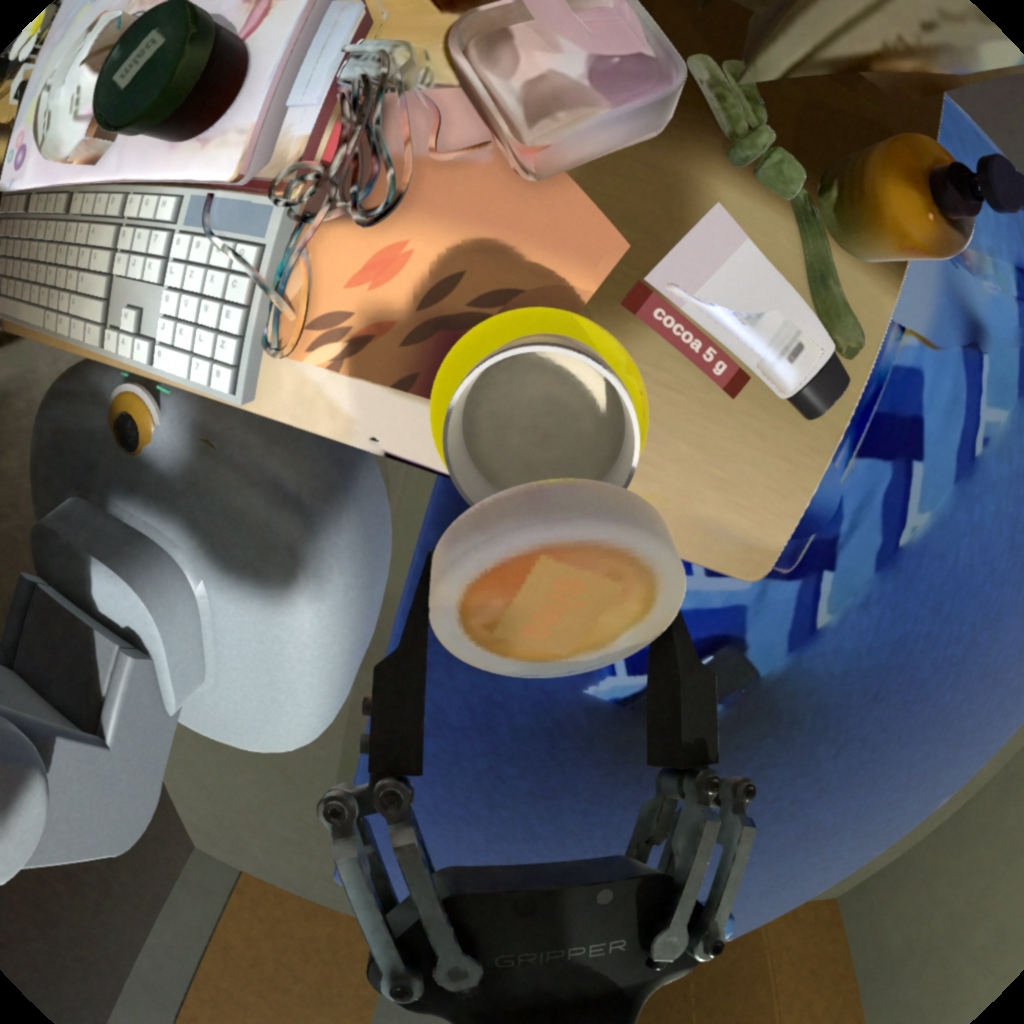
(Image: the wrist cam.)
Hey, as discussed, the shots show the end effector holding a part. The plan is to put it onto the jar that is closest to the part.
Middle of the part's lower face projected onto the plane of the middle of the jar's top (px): [555, 533]

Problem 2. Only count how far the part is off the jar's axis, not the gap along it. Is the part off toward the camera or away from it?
away

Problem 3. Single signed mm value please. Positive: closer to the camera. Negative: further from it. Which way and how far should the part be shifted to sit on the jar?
29.4
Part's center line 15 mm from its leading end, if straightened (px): [552, 603]
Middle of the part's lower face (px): [553, 573]

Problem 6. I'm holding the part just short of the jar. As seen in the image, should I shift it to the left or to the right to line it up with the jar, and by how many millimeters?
To the left, 6.8 mm
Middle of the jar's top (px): [540, 446]

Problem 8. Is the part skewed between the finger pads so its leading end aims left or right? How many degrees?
0 degrees
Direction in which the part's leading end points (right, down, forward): [-0.07, -0.67, 0.74]

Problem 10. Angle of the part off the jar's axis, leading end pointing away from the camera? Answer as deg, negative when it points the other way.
-18

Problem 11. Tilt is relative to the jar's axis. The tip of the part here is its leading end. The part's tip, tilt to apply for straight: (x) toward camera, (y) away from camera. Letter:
y
